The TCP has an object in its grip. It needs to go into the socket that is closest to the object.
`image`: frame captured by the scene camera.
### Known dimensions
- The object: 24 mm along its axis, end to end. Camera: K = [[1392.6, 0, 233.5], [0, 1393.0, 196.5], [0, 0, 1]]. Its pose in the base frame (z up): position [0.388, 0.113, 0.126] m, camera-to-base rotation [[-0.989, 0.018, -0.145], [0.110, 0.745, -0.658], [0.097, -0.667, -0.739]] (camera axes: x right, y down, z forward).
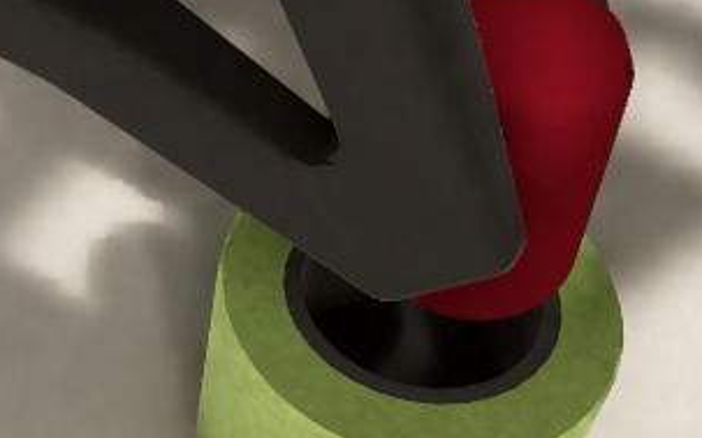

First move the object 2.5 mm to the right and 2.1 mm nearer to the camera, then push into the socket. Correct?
No. That move goes the wrong way. Tilt the object's top 2° to the right and 2° further from the camera, pivoting on its bottom. Move the object 2.5 mm to the left and 2.1 mm nearer to the camera. Then push it straight in.

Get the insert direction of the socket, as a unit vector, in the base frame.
[0.00, 0.00, -1.00]

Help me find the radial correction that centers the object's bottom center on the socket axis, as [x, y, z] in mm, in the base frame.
[3.2, 0.8, 0.0]

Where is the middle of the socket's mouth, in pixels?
(422, 288)

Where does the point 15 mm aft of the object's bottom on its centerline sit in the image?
(501, 122)

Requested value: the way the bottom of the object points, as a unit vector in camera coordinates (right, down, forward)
[-0.05, 0.65, 0.76]

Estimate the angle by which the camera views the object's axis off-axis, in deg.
41

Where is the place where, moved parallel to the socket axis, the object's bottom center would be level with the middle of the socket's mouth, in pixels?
(455, 281)

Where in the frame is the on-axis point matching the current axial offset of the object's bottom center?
(434, 249)
